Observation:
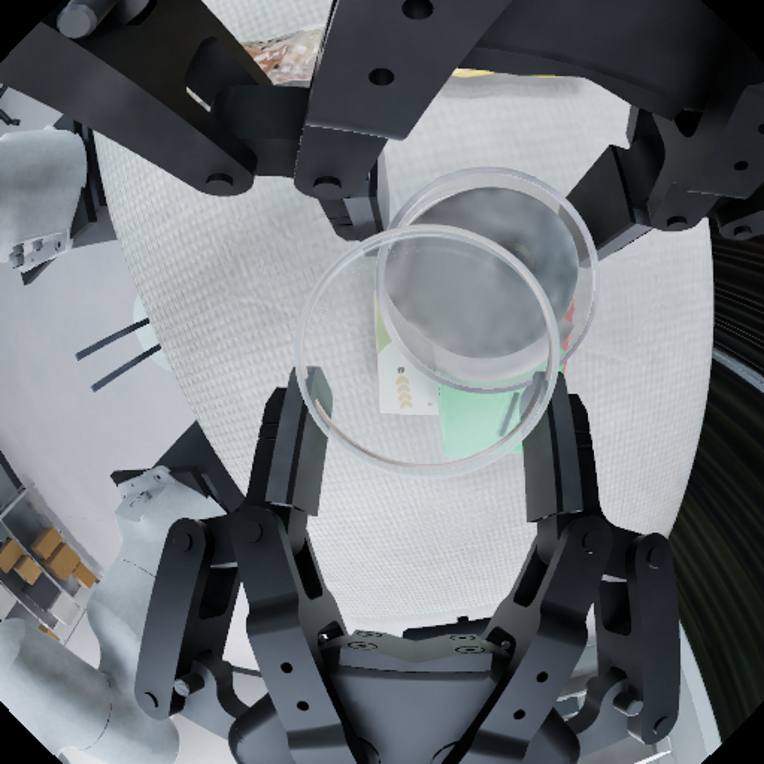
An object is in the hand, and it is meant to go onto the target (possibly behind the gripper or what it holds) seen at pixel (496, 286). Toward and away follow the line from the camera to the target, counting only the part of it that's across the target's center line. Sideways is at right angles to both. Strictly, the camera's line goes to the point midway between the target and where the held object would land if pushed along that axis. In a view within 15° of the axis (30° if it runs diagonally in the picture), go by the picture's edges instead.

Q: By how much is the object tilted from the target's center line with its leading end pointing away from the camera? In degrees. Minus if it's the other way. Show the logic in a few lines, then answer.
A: If it were straight, the object would be seen about 22° from end-on
It's seen about 19° from end-on
Its back end leans 22 - 19 = 3° towards the camera, so its leading end points away from the camera
Answer: 3
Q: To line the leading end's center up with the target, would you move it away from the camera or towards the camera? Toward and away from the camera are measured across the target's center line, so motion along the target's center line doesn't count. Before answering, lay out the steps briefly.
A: Leading end at (427, 359), target at (496, 286)
Gap along the axis ≈ 5.0 mm
Pushed straight on, it lands at (427, 351)
Its miss has a component of 27.1 px away from the camera
Scale that way ≈ 3.9 px/mm
Offset = 27.1 / 3.9 = 6.9 mm
Answer: towards
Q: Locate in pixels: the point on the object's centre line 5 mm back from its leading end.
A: (428, 366)
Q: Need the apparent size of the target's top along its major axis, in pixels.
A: 231
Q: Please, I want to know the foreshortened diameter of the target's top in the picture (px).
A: 226
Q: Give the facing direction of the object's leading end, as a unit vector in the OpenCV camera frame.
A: [0.09, -0.38, 0.92]
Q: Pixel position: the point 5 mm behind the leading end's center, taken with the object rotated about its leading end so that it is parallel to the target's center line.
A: (428, 367)
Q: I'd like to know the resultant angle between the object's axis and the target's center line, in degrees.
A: 3
